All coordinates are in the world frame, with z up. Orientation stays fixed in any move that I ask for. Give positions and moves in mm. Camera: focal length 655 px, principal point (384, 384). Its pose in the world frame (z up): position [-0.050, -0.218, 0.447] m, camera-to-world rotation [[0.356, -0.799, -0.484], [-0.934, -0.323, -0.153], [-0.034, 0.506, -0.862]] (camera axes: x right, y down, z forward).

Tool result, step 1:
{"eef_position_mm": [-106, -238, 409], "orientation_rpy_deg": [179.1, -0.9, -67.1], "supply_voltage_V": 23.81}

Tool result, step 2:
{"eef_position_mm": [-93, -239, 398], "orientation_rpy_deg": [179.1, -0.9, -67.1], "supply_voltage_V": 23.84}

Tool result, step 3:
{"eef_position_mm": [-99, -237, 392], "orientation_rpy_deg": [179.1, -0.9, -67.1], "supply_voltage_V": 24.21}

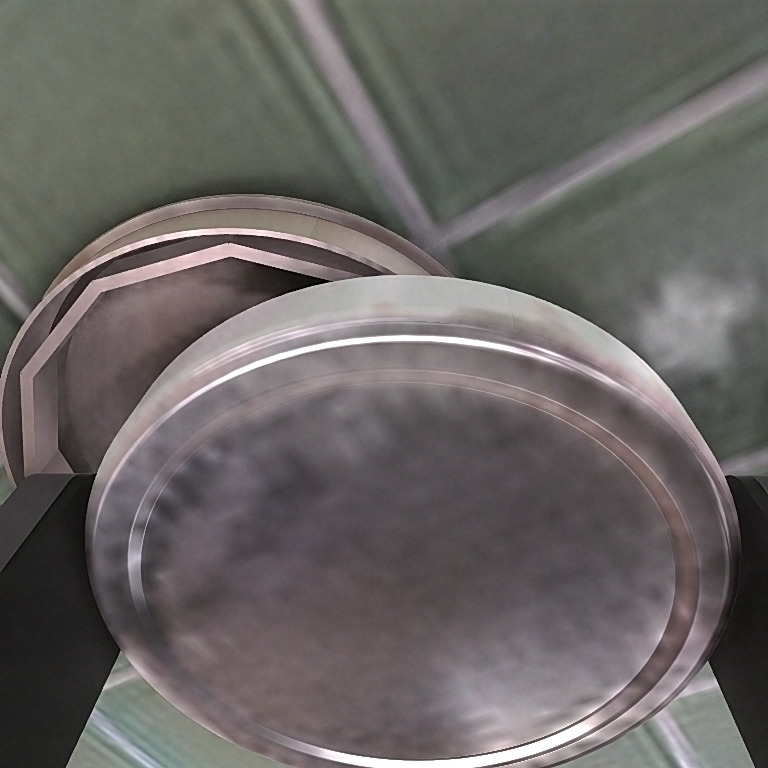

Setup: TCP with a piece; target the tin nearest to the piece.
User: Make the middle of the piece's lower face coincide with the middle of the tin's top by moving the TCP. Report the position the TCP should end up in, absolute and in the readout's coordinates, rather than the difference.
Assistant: [-103, -219, 384]

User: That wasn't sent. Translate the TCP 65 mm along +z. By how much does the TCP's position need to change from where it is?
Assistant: [0, 0, 65]

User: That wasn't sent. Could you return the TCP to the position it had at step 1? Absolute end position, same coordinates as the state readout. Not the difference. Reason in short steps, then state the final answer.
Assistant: Now at [-99, -237, 392]
Move by [-7, -1, 17]
x: -99 - 7 = -106
y: -237 - 1 = -238
z: 392 + 17 = 409
So: [-106, -238, 409]

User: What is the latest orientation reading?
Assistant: [179.1, -0.9, -67.1]
